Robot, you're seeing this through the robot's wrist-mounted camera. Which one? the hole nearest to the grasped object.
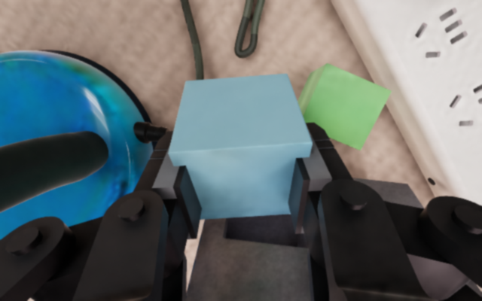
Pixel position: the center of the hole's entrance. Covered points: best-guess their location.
[267, 207]

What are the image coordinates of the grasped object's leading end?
[244, 177]

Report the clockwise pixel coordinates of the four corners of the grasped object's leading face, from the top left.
[204, 149], [280, 144], [296, 214], [197, 220]

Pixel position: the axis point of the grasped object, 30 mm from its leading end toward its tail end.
[240, 121]

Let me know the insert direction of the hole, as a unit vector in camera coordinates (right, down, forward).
[-0.07, 0.79, 0.61]

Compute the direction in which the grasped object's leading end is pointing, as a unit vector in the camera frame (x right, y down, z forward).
[0.05, 0.67, 0.74]

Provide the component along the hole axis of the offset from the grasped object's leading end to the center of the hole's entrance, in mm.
22 mm

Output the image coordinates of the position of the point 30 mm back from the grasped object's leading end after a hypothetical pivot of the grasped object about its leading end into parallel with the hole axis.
[252, 112]

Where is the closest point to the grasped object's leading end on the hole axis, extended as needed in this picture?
[274, 175]

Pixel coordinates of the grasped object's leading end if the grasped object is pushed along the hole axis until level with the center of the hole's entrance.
[240, 211]

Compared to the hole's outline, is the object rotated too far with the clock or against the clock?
against

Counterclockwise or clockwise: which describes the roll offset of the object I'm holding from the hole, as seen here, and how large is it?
Counterclockwise, 7°.

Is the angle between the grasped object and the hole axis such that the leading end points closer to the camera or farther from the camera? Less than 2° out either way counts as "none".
Farther

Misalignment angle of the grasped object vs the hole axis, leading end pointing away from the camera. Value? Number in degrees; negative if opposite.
11

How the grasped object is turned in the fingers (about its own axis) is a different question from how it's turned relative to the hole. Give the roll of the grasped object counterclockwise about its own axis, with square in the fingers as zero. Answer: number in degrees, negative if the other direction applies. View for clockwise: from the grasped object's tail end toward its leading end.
1

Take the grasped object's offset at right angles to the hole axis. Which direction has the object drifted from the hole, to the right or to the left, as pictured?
It has drifted to the left.

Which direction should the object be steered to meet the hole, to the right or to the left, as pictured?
It should be steered to the right.

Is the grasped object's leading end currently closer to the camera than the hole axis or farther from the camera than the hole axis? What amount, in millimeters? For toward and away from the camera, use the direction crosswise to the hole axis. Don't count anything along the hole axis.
Closer, 5 mm

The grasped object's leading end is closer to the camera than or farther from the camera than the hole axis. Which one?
Closer
